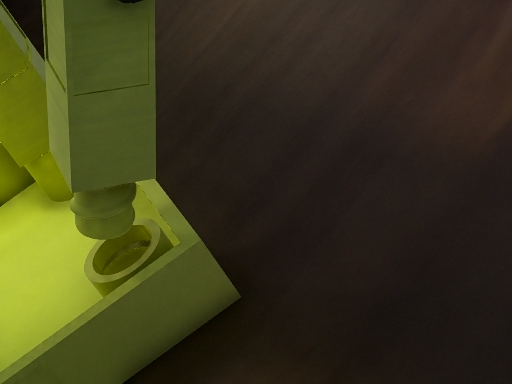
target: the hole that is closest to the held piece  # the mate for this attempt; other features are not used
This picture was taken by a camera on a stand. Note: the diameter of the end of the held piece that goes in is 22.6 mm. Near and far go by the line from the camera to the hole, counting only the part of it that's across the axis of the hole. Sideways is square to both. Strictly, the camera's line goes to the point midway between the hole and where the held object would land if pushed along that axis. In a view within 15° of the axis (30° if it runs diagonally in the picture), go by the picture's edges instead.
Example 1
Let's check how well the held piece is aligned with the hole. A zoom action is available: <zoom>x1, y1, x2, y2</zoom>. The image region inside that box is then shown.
<zoom>0, 0, 300, 300</zoom>
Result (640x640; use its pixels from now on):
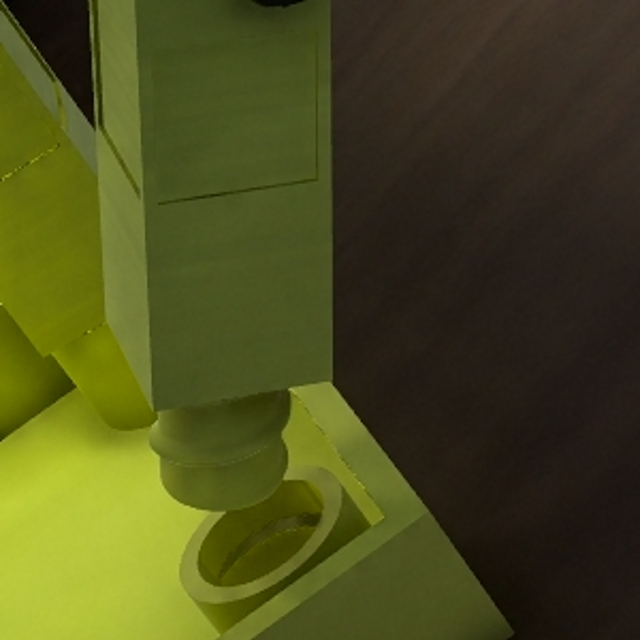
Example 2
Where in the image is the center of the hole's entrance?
[260, 532]
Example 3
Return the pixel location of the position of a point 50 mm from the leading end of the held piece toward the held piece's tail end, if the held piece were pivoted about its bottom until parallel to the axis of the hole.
[58, 260]
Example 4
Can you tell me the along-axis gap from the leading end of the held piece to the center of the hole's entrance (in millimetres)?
12.5 mm
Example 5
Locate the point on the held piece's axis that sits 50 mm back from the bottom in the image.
[214, 217]
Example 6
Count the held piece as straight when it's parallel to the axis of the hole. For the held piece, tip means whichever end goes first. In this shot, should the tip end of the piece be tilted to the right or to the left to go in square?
It should be tilted to the right.
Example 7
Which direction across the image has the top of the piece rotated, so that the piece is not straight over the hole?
Right
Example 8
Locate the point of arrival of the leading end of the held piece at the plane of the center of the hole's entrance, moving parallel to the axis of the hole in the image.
[260, 529]
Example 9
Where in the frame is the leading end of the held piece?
[222, 478]
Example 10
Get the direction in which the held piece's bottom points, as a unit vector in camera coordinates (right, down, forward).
[-0.03, 0.84, 0.54]
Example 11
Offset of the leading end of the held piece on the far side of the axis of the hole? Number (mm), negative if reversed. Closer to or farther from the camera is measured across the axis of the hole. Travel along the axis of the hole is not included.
0.7
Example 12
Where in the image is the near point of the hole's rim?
[283, 564]
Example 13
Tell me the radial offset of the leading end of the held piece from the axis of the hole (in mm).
0.8 mm
